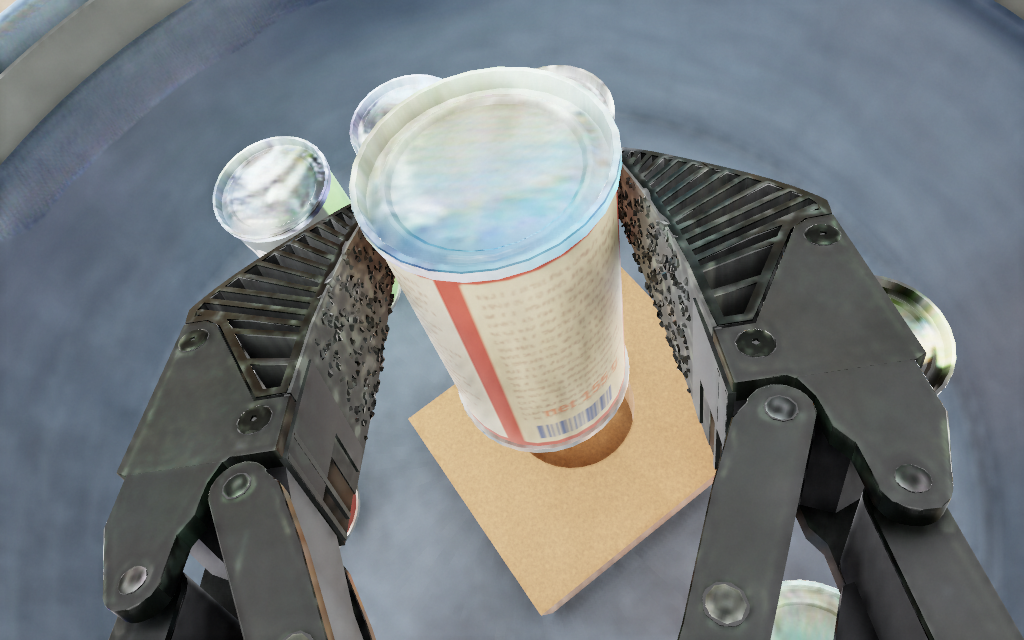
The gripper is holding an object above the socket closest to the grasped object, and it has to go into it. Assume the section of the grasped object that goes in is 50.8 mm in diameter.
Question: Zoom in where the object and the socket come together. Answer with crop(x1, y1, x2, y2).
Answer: crop(340, 20, 960, 640)
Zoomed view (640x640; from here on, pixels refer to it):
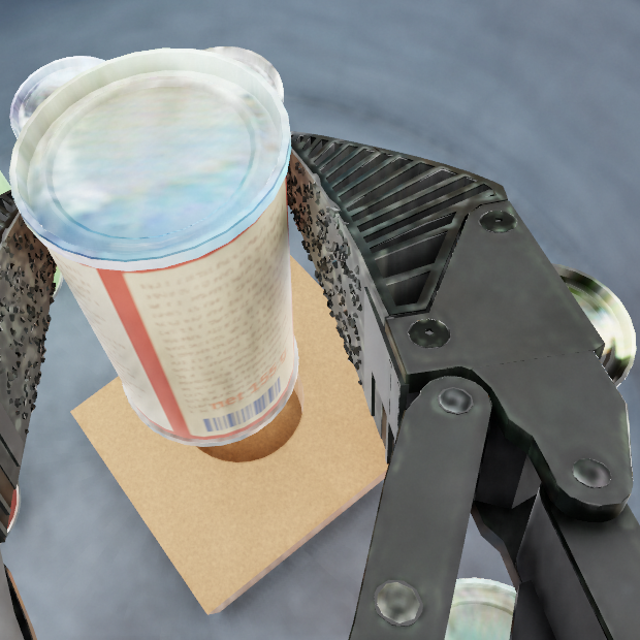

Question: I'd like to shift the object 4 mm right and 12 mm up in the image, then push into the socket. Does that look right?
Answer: No. Tilt the object's upper end 8° down in the image, pivoting on its lower end. Then make that move, and push it straight in.

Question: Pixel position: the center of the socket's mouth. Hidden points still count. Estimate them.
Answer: (238, 396)

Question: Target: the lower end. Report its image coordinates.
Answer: (208, 362)

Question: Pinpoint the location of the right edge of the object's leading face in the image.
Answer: (298, 357)

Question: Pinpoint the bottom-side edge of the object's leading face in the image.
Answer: (208, 447)

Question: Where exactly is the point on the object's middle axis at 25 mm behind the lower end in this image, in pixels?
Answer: (196, 318)

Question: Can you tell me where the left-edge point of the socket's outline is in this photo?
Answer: (174, 399)

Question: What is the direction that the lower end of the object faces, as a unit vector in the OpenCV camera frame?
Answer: [0.17, 0.51, 0.84]

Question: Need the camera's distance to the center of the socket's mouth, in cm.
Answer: 27.6 cm

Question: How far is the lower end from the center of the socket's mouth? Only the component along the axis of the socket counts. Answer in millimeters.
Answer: 81 mm

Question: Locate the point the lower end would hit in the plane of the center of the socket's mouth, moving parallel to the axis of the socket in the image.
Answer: (230, 427)

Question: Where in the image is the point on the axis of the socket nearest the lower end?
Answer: (219, 322)

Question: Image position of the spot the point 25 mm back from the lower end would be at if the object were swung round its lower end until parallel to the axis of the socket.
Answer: (198, 331)
